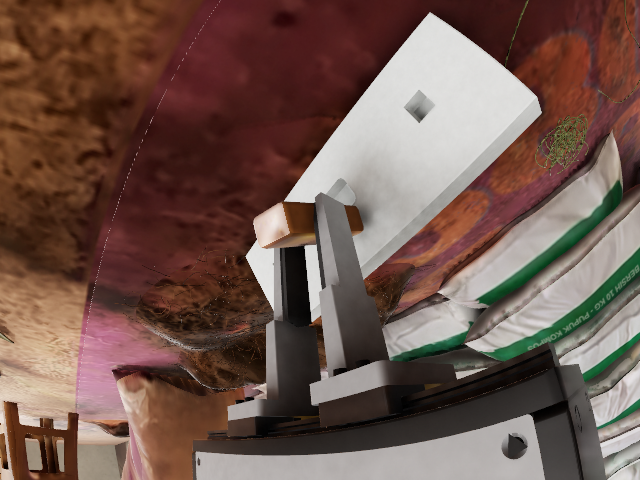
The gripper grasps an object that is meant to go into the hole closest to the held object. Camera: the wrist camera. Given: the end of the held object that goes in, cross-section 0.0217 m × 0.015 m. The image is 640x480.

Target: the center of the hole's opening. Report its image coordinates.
[336, 201]

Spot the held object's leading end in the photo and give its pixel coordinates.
[347, 224]

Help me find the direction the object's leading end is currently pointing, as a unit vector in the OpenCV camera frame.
[0.65, -0.05, 0.76]

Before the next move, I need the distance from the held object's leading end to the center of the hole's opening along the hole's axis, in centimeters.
0.24 cm

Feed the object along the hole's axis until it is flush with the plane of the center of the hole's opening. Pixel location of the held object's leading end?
[350, 224]

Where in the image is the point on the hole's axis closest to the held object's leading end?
[334, 201]

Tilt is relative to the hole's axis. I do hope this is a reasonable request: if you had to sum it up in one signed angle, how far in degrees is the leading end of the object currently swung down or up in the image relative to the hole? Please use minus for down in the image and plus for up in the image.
-4°

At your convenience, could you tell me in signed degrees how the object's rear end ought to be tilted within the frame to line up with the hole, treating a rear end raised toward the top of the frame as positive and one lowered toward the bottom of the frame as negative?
-4°

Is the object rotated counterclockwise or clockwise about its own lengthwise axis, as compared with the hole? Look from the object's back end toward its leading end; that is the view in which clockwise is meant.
clockwise

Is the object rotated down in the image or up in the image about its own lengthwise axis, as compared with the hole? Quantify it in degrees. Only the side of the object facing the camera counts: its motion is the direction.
down, 19 degrees

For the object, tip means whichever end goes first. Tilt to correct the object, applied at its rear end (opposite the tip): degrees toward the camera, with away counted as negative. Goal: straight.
-2°

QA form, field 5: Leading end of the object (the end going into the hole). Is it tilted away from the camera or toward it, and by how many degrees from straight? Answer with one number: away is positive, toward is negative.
2°

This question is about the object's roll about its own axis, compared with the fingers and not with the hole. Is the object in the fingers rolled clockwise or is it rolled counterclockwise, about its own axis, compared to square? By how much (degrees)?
clockwise, 13 degrees

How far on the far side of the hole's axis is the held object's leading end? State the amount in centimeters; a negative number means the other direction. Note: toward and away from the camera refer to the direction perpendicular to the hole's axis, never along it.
-0.79

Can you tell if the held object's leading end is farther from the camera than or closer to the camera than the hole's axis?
closer
